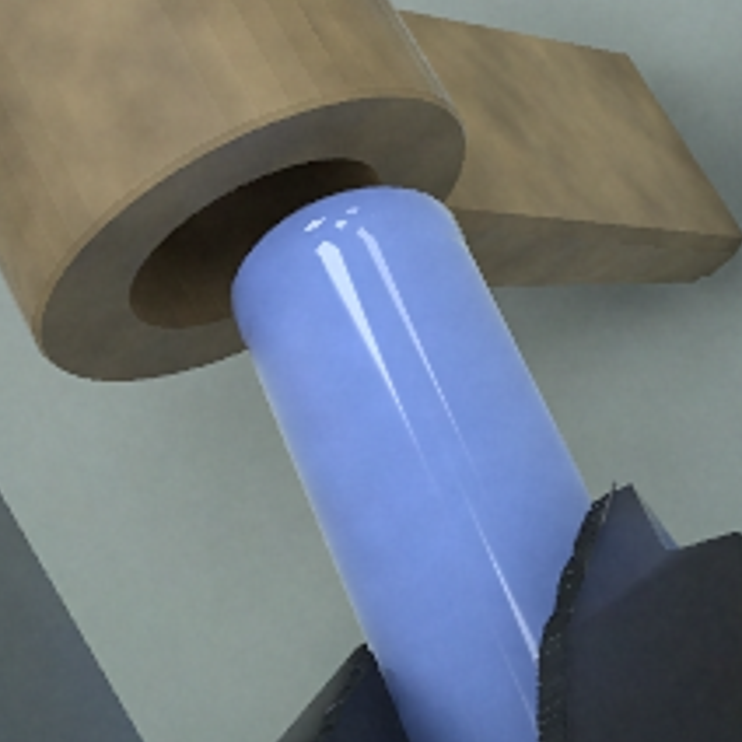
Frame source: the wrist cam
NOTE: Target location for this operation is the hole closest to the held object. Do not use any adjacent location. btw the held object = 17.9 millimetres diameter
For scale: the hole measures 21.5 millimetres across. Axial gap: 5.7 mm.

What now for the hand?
Swing the held object's rear end 4° right and 14° farther from the camera, pivoting on its leading end. Move the held object 5 mm left and 3 mm farther from the camera. Then guide it straight in.
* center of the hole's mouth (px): (257, 245)
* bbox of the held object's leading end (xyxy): [227, 178, 453, 341]
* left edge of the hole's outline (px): (133, 314)
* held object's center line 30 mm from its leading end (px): (487, 587)
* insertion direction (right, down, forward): [-0.44, -0.79, 0.43]
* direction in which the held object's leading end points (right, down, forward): [-0.31, -0.72, 0.62]
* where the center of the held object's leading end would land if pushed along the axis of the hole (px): (306, 201)
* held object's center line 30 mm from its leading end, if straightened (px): (535, 605)
